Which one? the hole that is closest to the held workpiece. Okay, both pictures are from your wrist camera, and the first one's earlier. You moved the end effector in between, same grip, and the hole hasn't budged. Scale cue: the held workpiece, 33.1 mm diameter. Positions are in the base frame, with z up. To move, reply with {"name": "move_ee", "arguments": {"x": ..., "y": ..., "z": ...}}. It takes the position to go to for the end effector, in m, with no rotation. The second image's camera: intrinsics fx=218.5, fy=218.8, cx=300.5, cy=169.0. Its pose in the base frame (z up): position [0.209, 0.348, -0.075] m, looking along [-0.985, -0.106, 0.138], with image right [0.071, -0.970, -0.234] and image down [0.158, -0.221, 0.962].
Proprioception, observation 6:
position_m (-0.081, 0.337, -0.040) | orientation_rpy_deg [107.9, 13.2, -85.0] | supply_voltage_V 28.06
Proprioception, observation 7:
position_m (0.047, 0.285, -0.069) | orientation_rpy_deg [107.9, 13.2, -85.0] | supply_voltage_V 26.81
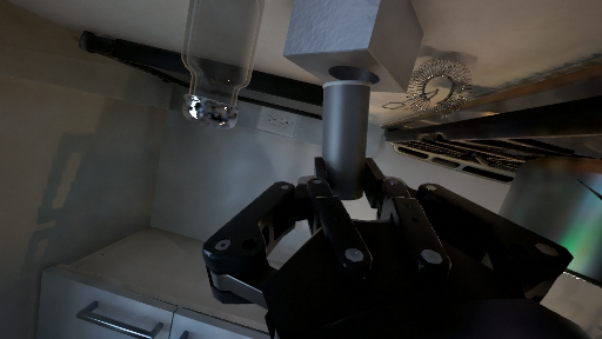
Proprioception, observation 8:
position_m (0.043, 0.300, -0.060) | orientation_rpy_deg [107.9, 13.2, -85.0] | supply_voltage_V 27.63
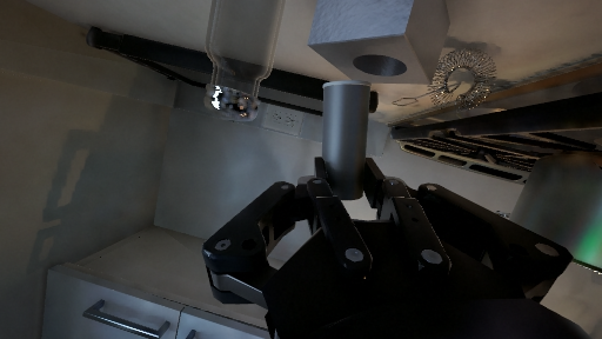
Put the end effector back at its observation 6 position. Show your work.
Now at (0.043, 0.300, -0.060)
Move by (-0.124, 0.037, 0.020)
x: 0.043 - 0.124 = -0.081
y: 0.300 + 0.037 = 0.337
z: -0.060 + 0.020 = -0.040
=> {"name": "move_ee", "arguments": {"x": -0.081, "y": 0.337, "z": -0.040}}
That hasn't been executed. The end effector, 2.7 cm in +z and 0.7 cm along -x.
{"name": "move_ee", "arguments": {"x": 0.036, "y": 0.300, "z": -0.033}}
